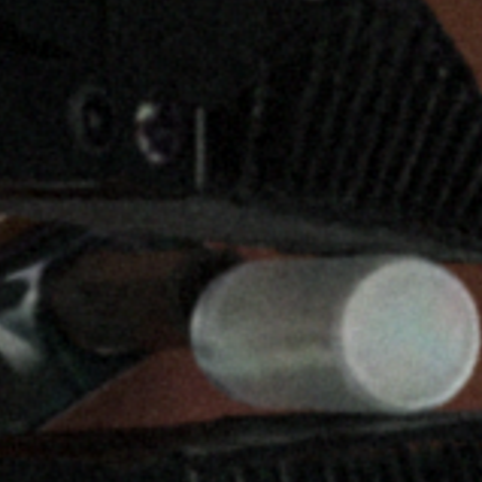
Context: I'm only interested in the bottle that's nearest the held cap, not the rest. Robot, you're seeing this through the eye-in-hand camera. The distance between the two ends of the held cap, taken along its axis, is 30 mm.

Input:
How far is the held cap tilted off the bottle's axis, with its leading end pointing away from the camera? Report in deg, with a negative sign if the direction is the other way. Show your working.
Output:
Leading end at (267, 334)
30 mm back along its center line: (412, 334)
If it were straight, that would be at (426, 334)
The difference has a component of 13.4 px nearer to the camera
At about 9.18 px/mm, that's 13.4 / 9.18 = 1.5 mm
Its rear end leans asin(1.5 / 30) = 3° that way, so its leading end points further from the camera
Final answer: +3
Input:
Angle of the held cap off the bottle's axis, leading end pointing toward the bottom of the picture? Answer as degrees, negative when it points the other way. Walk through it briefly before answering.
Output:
Leading end at (267, 334)
30 mm back along its center line: (412, 334)
If it were straight, that would be at (426, 334)
The difference has a component of 0.3 px toward the bottom of the picture
At about 10.12 px/mm, that's 0.3 / 10.12 = 0.0 mm
Its rear end leans asin(0.0 / 30) = 0° that way
Final answer: 0
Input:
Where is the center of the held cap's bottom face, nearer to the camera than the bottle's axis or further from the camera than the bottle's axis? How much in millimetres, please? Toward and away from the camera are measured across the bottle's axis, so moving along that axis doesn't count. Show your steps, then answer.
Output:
Leading end at (267, 334), bottle at (217, 298)
Gap along the axis ≈ 15.0 mm
Pushed straight on, it lands at (199, 334)
Its miss has a component of 19.4 px nearer to the camera
Scale that way ≈ 8.75 px/mm
Offset = 19.4 / 8.75 = 2.2 mm
Final answer: 2.2 mm nearer
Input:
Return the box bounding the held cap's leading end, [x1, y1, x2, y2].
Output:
[191, 260, 339, 407]
